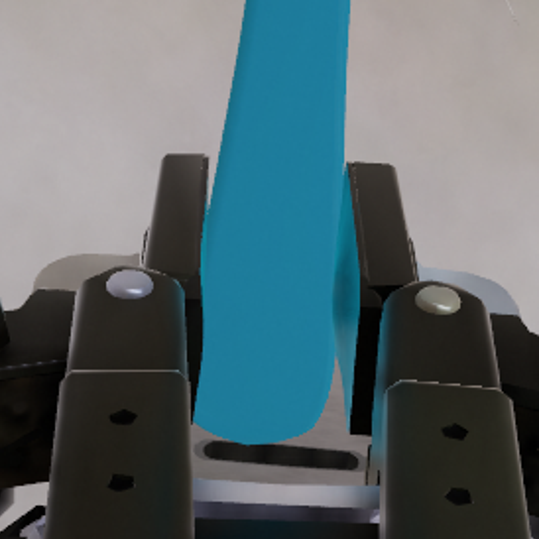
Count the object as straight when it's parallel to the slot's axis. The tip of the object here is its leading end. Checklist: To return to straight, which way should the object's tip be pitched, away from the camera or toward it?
The tip should be pitched 14° toward the camera.
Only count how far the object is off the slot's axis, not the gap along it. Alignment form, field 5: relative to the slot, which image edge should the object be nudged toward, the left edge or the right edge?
Right edge
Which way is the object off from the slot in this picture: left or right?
left
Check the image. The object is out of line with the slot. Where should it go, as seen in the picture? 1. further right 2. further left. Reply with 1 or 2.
1
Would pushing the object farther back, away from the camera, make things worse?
No
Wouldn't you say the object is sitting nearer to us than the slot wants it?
Yes
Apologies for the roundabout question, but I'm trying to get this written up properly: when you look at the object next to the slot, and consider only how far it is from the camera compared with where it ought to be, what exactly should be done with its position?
Move it farther from the camera
